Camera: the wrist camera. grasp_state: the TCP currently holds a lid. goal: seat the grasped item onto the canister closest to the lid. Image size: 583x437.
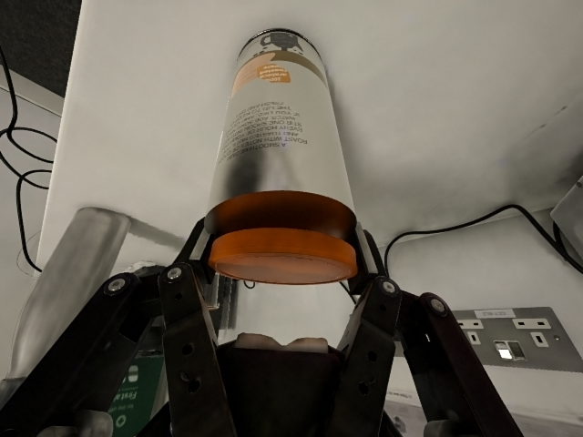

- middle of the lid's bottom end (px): (284, 256)
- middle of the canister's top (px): (282, 233)
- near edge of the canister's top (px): (280, 190)
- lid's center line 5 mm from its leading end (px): (283, 265)
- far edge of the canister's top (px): (282, 254)
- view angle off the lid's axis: 74 deg
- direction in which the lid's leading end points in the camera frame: [0.04, -0.89, 0.46]
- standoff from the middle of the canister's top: 7.0 mm
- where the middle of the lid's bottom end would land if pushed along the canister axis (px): (284, 244)
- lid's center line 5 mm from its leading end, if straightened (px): (284, 265)
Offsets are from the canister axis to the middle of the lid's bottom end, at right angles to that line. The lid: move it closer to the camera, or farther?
Closer
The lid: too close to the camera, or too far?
Too far
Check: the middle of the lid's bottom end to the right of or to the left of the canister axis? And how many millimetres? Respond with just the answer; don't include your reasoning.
1.0 mm right
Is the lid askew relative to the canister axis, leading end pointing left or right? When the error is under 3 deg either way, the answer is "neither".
right
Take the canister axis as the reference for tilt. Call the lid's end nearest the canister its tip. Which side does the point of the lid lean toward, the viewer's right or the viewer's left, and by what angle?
The viewer's right, 4°
